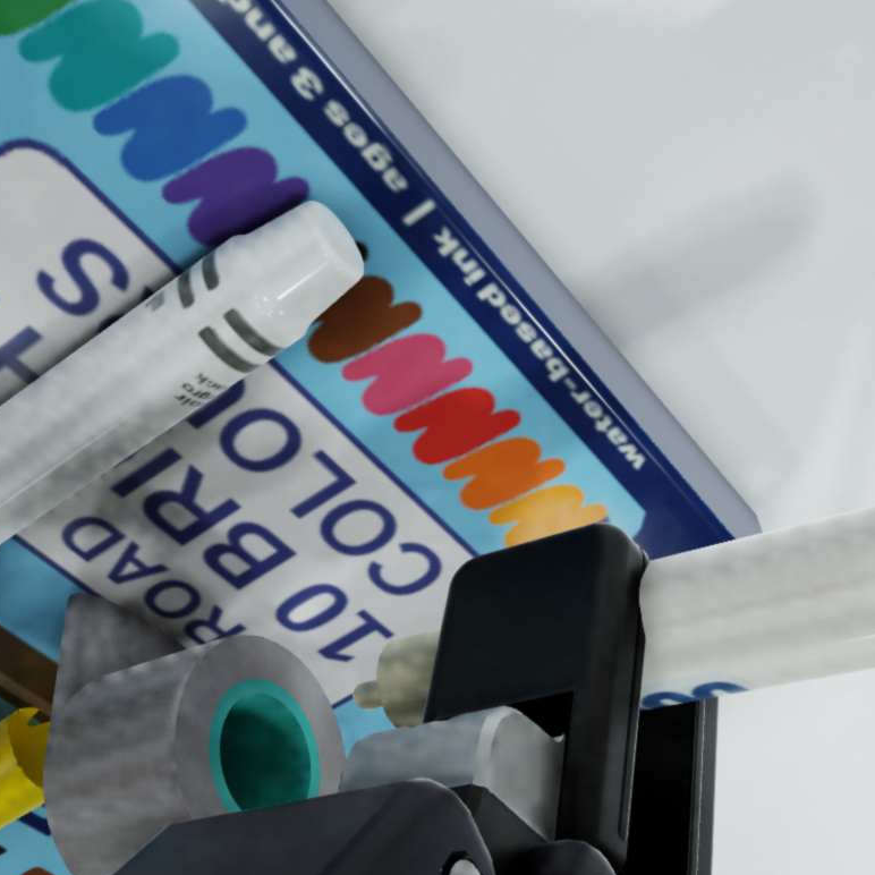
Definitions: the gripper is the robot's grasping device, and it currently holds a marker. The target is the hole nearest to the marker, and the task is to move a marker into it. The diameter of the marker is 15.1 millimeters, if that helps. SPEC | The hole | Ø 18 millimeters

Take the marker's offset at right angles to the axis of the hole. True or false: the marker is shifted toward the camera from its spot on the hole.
True
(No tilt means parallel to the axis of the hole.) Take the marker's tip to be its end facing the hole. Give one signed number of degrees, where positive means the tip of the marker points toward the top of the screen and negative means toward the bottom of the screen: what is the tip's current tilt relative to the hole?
2
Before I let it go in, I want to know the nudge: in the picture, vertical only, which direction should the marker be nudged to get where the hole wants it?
Down
